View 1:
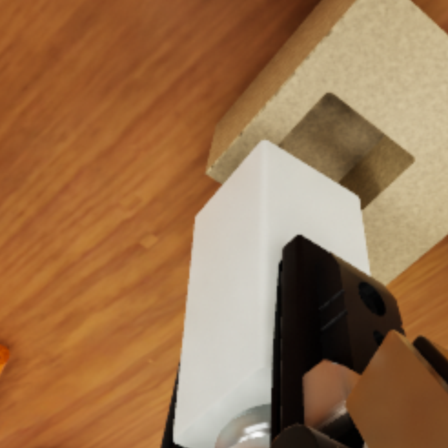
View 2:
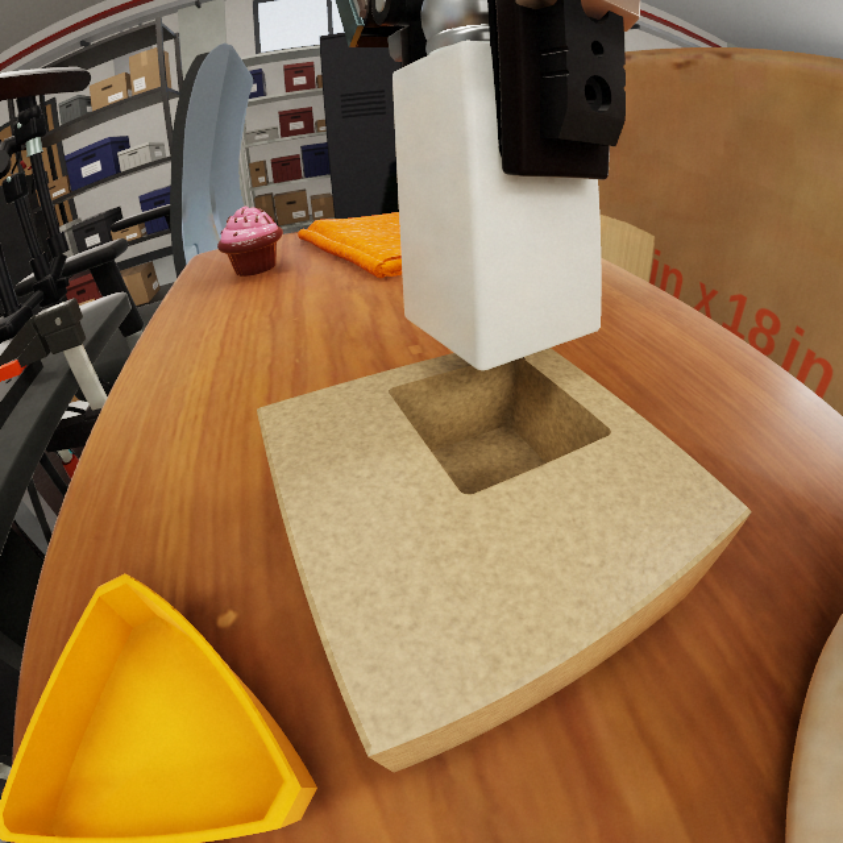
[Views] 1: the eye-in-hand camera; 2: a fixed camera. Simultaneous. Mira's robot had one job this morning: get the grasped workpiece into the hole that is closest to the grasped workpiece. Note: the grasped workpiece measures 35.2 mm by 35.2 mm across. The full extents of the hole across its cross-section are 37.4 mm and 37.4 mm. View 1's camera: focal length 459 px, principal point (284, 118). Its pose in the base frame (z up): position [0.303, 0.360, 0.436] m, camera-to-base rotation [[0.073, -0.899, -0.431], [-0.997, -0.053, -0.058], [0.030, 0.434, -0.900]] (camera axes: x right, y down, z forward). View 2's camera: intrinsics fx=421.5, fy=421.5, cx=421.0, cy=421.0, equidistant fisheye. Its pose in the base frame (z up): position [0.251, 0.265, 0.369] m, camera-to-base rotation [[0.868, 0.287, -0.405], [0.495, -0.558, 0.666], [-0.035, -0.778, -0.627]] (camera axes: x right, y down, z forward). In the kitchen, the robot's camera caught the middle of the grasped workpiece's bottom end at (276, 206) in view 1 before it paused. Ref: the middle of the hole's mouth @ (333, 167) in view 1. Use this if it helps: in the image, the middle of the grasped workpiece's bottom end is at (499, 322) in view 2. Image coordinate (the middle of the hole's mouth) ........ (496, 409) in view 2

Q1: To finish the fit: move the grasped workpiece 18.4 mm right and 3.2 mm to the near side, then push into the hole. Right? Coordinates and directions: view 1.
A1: No. Tilt the grasped workpiece's back end 4° to the near side, pivoting on its leading end. Twist it 2° clockwise, as seen from its back end. Then make that move, and guide it straight in.
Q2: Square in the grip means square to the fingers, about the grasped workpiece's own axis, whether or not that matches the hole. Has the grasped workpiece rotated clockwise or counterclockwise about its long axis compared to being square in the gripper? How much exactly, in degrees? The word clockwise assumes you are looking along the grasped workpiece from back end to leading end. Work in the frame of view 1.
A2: Counterclockwise, 1°
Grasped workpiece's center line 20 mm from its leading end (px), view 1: (277, 258)
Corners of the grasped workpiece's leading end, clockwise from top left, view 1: (263, 135), (361, 196), (287, 265), (193, 216)
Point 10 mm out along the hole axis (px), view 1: (337, 185)
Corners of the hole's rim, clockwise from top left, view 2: (386, 389), (516, 353), (614, 432), (464, 497)
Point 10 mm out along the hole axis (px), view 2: (500, 371)
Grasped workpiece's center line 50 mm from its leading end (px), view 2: (489, 108)
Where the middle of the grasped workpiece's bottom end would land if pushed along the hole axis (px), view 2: (496, 365)
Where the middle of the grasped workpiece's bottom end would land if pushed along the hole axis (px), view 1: (276, 183)
